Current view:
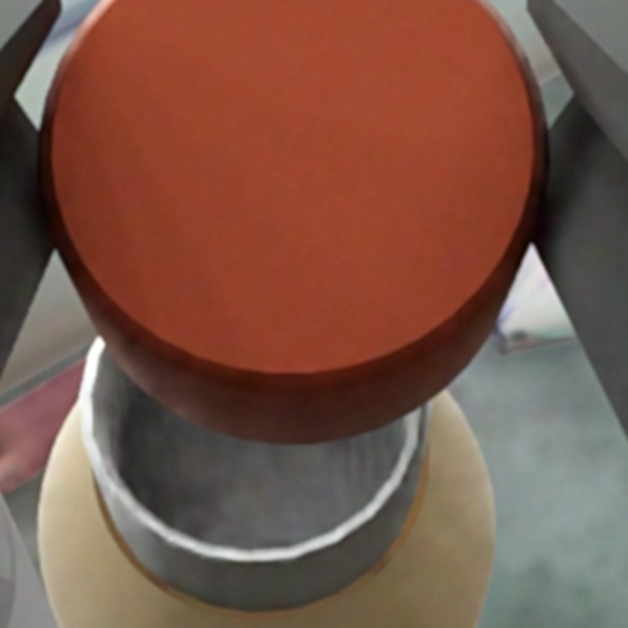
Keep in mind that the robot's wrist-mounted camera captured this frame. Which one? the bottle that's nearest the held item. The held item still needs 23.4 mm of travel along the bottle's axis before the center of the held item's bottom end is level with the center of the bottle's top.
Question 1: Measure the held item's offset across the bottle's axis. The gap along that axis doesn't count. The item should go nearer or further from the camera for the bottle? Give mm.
Nearer, 7.5 mm.

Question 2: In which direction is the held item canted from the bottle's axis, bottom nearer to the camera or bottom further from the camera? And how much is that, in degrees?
8 deg further

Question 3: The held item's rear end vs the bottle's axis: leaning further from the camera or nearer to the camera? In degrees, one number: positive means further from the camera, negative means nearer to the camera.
-8

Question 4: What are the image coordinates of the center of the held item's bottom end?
(292, 226)

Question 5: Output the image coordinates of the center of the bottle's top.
(254, 398)

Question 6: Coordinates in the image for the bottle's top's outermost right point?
(431, 393)

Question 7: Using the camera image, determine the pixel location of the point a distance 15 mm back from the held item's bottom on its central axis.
(290, 164)

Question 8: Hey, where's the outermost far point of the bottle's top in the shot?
(250, 240)

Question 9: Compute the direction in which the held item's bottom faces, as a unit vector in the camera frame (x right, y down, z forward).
[0.06, 0.25, 0.97]

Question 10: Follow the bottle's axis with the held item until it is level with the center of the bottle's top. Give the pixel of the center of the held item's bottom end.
(293, 330)
